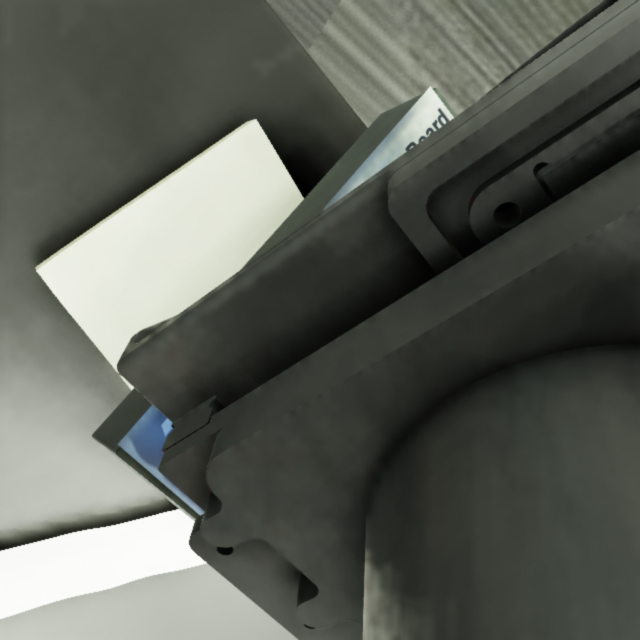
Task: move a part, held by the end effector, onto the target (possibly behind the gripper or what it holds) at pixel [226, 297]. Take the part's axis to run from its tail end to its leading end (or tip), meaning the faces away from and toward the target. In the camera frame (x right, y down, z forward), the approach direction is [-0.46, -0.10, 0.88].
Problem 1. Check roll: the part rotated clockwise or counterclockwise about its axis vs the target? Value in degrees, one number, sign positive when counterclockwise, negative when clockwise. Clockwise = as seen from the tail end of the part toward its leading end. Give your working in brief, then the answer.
Across its leading end, its midline runs from (252, 255) to (373, 384)
Matched to the target, that would run from (262, 246) to (364, 394)
So it's rolled about 9° counterclockwise
=> 9

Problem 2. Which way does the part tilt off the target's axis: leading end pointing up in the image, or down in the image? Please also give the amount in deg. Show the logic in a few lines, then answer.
Leading end at (315, 322)
10 mm back along its center line: (332, 321)
If it were straight, that would be at (331, 326)
The difference has a component of 5.1 px up in the image
At about 3.61 px/mm, that's 5.1 / 3.61 = 1.4 mm
Its tail end leans asin(1.4 / 10) = 8° that way, so its leading end points down in the image
=> Down, 8°

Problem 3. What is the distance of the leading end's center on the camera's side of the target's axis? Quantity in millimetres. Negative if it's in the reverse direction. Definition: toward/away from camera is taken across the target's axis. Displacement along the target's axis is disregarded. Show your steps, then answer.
Leading end at (315, 322), target at (226, 297)
Gap along the axis ≈ 24.5 mm
Pushed straight on, it lands at (280, 315)
Its miss has a component of 56.6 px away from the camera
Scale that way ≈ 2.97 px/mm
Offset = 56.6 / 2.97 = 19.1 mm
=> -19.1
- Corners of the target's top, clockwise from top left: (33, 269), (256, 116), (378, 319), (196, 476)
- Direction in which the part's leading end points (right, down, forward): [-0.49, 0.04, 0.87]
